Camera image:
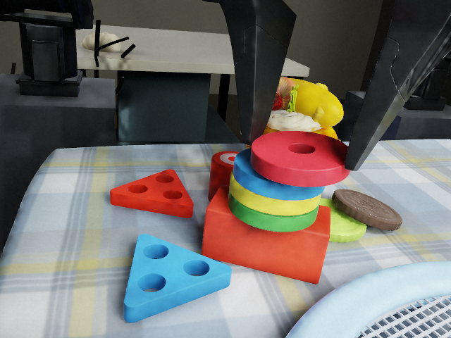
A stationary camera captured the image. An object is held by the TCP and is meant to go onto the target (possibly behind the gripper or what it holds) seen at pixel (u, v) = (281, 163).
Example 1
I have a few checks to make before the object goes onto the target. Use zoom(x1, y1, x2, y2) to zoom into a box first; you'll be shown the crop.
zoom(170, 70, 380, 280)
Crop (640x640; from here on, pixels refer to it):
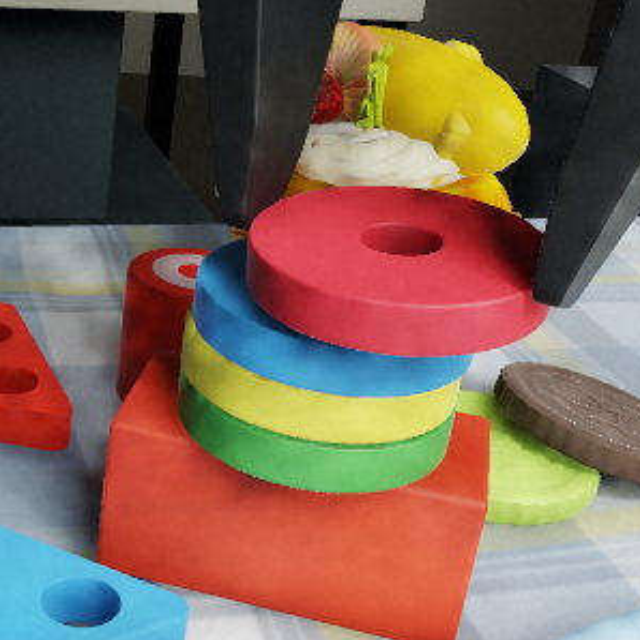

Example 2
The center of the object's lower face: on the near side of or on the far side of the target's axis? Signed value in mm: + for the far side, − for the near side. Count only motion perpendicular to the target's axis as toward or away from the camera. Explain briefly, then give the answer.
Lower end at [395, 287], target at [339, 285]
Gap along the axis ≈ 4.0 mm
Pushed straight on, it lands at [390, 311]
Its miss has a component of 17.1 px to the near side
Scale that way ≈ 2.51 px/mm
Offset = 17.1 / 2.51 = 6.8 mm
Answer: -6.8

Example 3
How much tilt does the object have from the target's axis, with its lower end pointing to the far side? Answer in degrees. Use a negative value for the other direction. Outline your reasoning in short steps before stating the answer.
Lower end at [395, 287]
10 mm back along its center line: [402, 224]
If it were straight, that would be at [407, 223]
The difference has a component of 1.2 px to the near side
At about 2.24 px/mm, that's 1.2 / 2.24 = 0.5 mm
Its tail end leans asin(0.5 / 10) = 3° that way, so its lower end points to the far side
Answer: 3

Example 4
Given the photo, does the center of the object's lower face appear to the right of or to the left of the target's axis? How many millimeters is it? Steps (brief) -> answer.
Lower end at [395, 287], target at [339, 285]
Gap along the axis ≈ 4.0 mm
Pushed straight on, it lands at [390, 311]
Its miss has a component of 55.6 px right
Scale that way ≈ 6.68 px/mm
Offset = 55.6 / 6.68 = 8.3 mm
Answer: right, 8.3 mm

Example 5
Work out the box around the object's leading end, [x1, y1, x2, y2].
[245, 229, 549, 358]

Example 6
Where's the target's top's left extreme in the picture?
[198, 259]

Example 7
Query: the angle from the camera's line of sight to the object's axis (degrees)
65 deg

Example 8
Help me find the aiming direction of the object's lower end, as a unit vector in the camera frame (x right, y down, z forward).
[-0.02, 0.90, 0.44]

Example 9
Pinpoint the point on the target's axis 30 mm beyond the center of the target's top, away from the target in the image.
[372, 95]

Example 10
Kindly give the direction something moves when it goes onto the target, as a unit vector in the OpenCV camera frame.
[-0.11, 0.91, 0.41]

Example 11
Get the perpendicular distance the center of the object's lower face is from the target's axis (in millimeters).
10.8 mm
